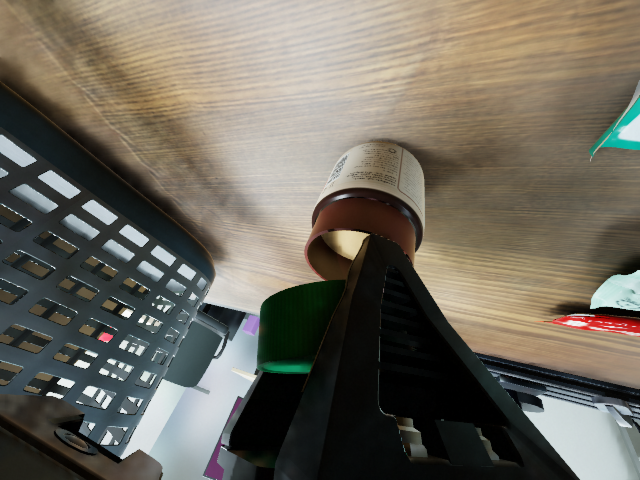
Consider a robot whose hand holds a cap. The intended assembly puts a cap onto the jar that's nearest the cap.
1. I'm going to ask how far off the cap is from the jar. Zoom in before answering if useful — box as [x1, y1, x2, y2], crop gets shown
[230, 150, 490, 410]
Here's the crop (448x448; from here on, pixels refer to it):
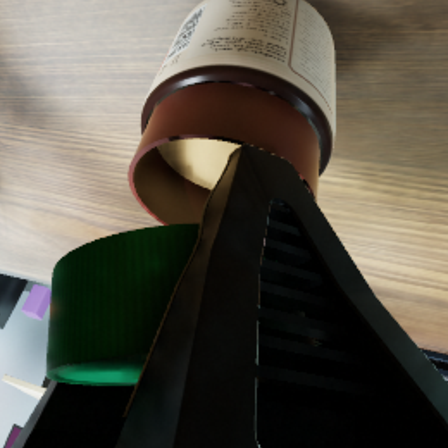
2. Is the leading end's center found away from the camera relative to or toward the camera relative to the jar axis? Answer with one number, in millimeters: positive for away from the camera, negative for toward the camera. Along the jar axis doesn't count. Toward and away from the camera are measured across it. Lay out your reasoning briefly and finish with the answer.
Leading end at (176, 274), jar at (216, 200)
Gap along the axis ≈ 26.3 mm
Pushed straight on, it lands at (197, 199)
Its miss has a component of 3.7 px away from the camera
Scale that way ≈ 1.74 px/mm
Offset = 3.7 / 1.74 = 2.1 mm
=> 2.1
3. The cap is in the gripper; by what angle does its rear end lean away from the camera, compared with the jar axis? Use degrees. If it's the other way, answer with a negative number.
4
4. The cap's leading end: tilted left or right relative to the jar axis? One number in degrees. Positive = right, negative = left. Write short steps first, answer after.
Leading end at (176, 274)
10 mm back along its center line: (179, 311)
If it were straight, that would be at (166, 308)
The difference has a component of 13.2 px right
At about 3.79 px/mm, that's 13.2 / 3.79 = 3.5 mm
Its rear end leans asin(3.5 / 10) = 20° that way, so its leading end points left
=> -20
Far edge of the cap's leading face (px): (167, 305)
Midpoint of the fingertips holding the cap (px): (189, 220)
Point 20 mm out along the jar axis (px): (202, 257)
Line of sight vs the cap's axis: 72°
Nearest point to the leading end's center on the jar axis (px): (197, 277)
